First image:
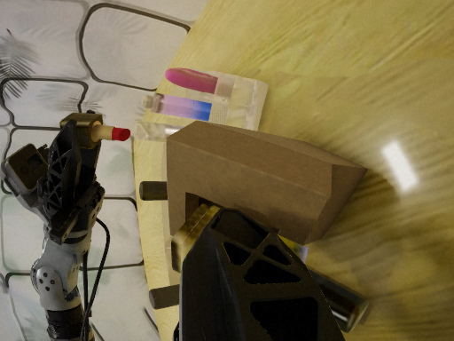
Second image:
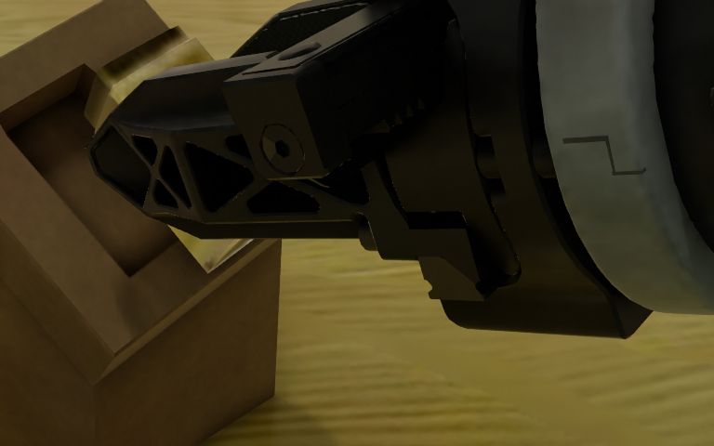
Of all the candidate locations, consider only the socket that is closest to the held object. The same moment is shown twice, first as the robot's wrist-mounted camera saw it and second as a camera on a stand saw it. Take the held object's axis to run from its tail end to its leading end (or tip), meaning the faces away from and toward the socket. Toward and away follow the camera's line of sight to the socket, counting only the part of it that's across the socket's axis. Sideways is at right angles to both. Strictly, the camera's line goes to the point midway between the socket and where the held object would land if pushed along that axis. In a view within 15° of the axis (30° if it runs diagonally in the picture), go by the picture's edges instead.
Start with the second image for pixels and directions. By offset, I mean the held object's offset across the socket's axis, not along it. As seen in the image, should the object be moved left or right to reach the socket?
Left

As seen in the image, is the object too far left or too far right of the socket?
Too far right

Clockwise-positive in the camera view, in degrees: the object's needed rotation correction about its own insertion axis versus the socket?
-2°
